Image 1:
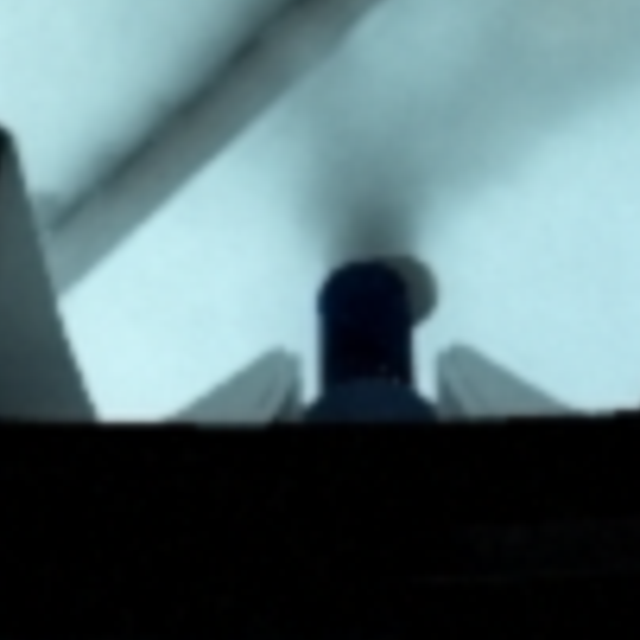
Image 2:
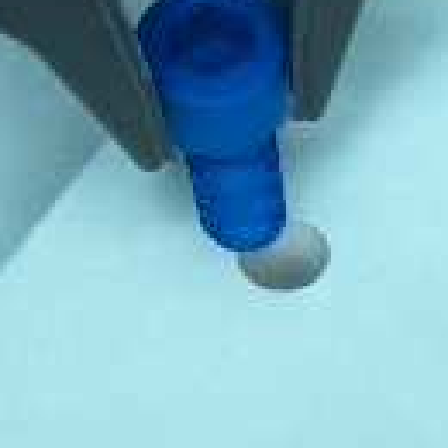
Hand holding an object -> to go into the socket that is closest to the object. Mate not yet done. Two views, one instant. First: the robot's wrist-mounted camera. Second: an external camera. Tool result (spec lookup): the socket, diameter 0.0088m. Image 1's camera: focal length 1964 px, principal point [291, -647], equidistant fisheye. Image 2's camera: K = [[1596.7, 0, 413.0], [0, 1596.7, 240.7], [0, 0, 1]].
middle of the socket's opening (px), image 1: [391, 295]
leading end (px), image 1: [363, 294]
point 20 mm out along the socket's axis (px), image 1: [428, 415]
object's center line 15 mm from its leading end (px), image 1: [366, 395]
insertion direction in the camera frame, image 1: [-0.11, -0.08, 0.99]
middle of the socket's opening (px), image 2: [283, 251]
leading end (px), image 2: [243, 216]
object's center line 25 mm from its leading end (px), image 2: [211, 63]
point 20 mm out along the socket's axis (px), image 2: [285, 119]
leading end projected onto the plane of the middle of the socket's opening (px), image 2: [244, 238]
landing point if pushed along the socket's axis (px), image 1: [357, 274]

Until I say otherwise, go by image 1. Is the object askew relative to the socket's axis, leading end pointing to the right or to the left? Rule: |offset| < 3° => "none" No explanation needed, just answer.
right

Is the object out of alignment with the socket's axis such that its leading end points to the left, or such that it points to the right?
right

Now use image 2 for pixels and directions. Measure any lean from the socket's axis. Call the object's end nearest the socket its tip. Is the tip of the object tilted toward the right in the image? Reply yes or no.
yes

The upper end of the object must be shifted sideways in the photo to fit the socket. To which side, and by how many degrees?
Right, 6°
